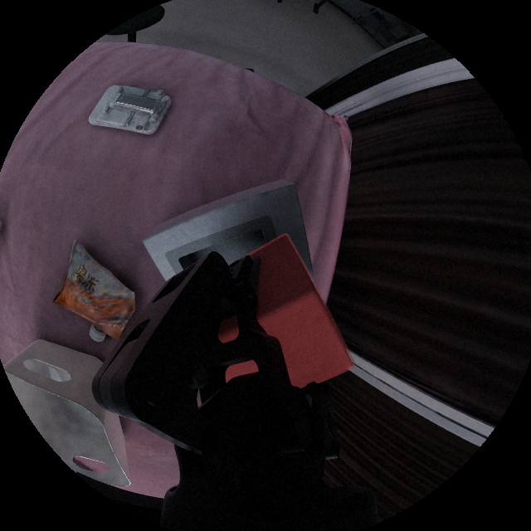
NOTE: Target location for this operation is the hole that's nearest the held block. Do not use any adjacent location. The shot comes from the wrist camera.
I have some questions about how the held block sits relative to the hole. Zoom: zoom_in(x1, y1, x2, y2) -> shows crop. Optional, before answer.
zoom_in(160, 160, 390, 390)
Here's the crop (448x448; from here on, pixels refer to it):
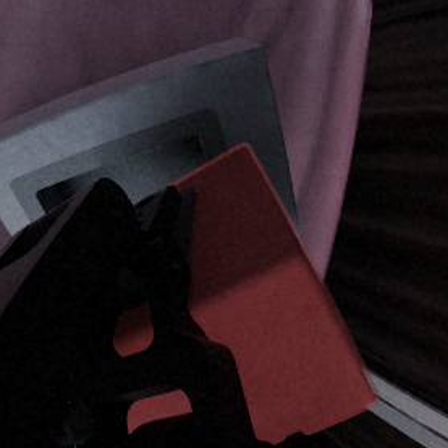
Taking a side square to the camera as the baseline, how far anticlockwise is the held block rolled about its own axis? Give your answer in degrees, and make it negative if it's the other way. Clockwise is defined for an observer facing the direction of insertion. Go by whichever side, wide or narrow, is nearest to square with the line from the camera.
24
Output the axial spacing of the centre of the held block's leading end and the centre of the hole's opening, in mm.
18.5 mm
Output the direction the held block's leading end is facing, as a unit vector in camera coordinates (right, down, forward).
[-0.06, -0.45, 0.89]
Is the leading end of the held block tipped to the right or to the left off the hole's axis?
Right
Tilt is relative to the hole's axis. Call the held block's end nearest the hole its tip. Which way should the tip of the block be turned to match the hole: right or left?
Left
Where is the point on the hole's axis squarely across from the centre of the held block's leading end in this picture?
(145, 259)
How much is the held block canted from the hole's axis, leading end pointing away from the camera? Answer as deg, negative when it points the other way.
4
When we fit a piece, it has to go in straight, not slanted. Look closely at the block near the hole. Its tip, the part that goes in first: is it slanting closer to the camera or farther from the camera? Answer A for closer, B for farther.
B
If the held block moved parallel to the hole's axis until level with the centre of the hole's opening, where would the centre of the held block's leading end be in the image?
(203, 228)
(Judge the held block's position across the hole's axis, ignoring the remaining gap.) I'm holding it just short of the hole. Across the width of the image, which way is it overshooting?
To the right.
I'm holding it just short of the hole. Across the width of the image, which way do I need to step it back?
To the left.
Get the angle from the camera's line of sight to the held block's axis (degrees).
34°
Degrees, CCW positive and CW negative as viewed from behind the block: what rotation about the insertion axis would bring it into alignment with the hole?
-14°
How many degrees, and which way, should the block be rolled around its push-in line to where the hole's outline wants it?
14° clockwise.
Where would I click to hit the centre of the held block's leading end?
(210, 253)
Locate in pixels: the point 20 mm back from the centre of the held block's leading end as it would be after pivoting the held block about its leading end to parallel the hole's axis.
(219, 287)
